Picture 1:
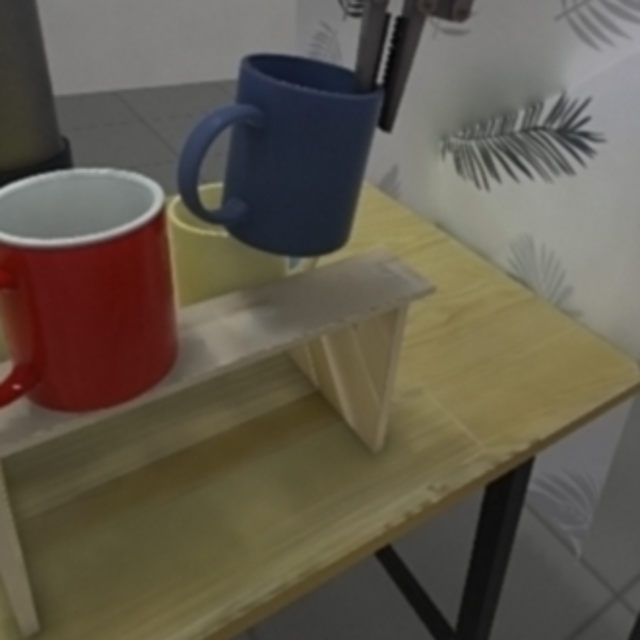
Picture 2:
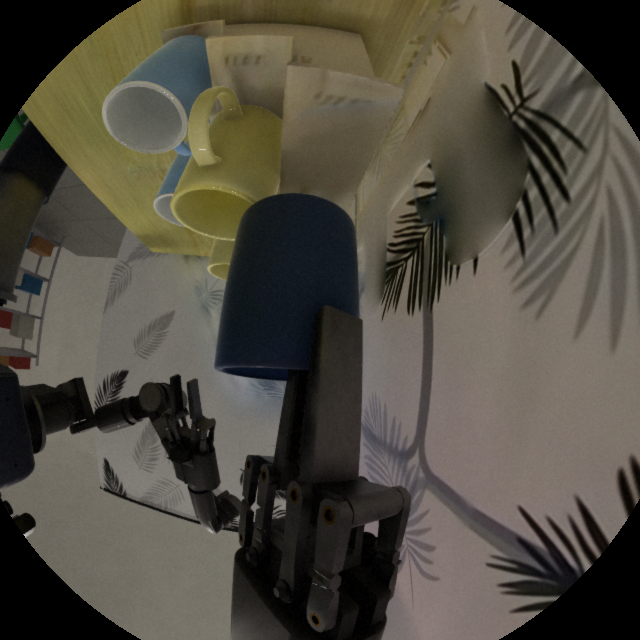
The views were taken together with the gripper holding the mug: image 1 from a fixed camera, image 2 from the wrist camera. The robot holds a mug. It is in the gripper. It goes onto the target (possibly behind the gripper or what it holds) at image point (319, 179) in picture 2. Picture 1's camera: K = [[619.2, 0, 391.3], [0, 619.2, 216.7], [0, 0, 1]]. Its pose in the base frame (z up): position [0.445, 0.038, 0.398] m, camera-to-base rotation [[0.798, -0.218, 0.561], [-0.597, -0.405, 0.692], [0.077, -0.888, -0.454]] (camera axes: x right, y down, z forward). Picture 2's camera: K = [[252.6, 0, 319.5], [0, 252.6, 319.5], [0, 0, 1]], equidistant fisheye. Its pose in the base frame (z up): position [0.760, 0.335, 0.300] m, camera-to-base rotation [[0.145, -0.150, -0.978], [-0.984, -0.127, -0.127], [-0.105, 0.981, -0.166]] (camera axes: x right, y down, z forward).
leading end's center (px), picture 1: (285, 227)
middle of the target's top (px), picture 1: (293, 303)
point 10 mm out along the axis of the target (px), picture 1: (293, 290)
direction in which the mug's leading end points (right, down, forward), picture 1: [-0.23, 0.89, 0.40]
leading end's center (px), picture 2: (297, 232)
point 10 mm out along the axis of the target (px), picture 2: (318, 189)
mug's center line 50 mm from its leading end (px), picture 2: (291, 298)
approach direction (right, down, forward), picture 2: [0.11, -0.98, 0.17]
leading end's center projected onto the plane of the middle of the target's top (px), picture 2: (306, 177)
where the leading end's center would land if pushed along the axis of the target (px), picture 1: (285, 295)
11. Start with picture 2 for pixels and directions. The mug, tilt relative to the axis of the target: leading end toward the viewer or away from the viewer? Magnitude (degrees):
away, 9°
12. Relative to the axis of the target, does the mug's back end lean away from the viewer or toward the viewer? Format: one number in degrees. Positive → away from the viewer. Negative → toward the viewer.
-9
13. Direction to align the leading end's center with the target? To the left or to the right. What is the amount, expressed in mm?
right, 10.4 mm
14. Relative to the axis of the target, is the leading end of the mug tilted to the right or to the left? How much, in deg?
left, 3°
